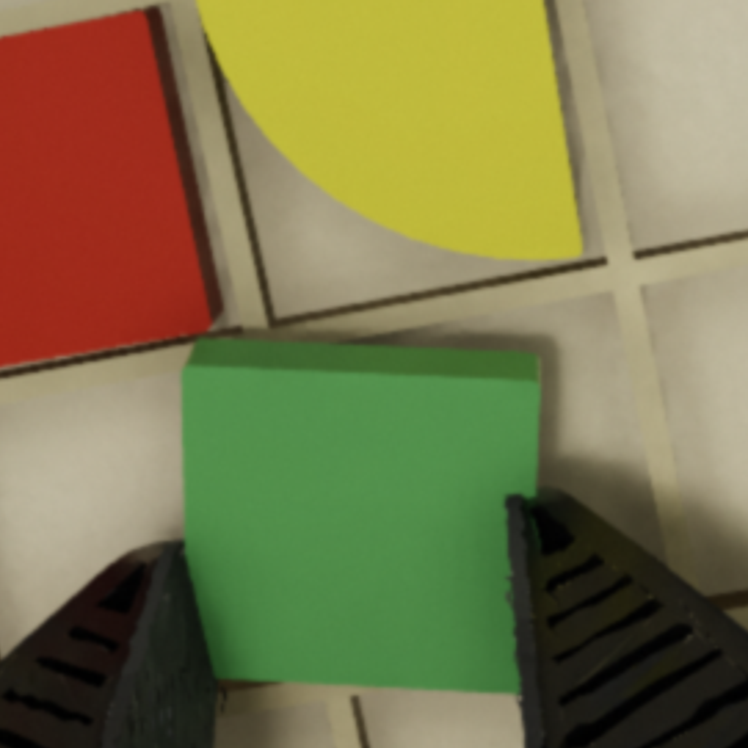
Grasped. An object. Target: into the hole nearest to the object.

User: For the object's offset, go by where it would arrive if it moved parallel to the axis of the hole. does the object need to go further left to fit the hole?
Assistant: no
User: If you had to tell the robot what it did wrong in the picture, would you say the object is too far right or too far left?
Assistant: I'd say it's too far left.
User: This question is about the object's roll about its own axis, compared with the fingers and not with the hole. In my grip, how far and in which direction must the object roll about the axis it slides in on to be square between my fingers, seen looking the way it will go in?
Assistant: 12° counterclockwise
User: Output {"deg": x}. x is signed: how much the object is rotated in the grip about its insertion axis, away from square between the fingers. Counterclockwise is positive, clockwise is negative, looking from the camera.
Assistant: {"deg": -12}
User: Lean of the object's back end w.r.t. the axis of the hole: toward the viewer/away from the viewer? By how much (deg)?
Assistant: 8° away
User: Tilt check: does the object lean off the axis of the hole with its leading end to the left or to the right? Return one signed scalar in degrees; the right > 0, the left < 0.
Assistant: -3
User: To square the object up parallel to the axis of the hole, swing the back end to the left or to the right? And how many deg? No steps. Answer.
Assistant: 3° left
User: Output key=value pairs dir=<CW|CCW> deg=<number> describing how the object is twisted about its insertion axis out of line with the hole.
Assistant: dir=CW deg=14
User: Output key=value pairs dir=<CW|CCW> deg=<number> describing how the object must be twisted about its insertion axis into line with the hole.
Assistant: dir=CCW deg=14
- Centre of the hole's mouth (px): (475, 485)
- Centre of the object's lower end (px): (364, 501)
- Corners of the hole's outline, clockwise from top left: (271, 351), (614, 288), (680, 620), (343, 674)
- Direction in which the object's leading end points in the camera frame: [0.06, -0.26, 0.96]
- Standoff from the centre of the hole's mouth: 6 mm
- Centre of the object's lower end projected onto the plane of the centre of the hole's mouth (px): (373, 472)
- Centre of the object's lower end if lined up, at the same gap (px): (471, 515)
